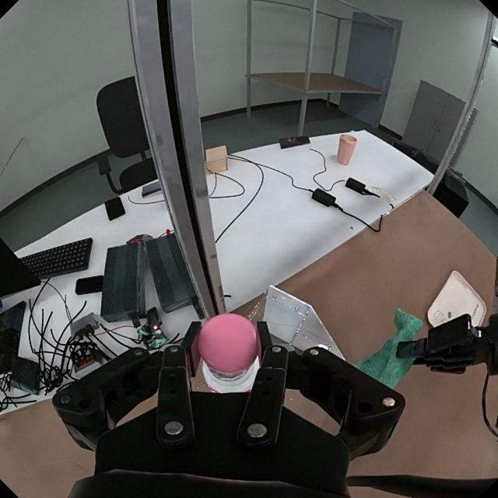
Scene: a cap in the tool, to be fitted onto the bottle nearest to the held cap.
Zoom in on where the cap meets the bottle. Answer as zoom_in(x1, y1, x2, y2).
zoom_in(190, 310, 300, 420)
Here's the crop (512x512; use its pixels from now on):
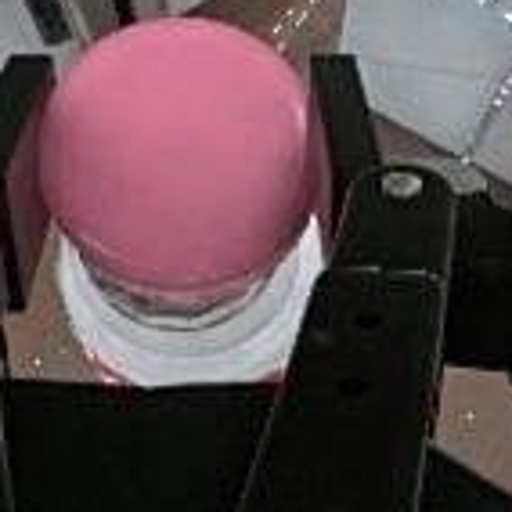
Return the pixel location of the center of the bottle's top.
x=173, y=218
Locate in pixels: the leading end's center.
x=184, y=171
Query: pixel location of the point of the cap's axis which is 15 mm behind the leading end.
x=178, y=148
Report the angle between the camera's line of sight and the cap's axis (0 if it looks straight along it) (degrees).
13 degrees
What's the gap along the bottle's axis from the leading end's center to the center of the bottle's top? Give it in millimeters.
Hard to tell when looking along the axis: probably 6 to 25 mm. A side view would help.
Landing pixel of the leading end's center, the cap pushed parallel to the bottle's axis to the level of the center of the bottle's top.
x=191, y=196
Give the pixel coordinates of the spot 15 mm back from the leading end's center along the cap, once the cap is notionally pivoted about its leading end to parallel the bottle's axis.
x=177, y=144
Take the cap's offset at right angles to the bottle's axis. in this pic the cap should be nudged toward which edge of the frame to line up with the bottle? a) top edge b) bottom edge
b
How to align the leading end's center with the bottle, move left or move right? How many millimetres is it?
Left, 2.8 mm
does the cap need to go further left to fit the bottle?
yes
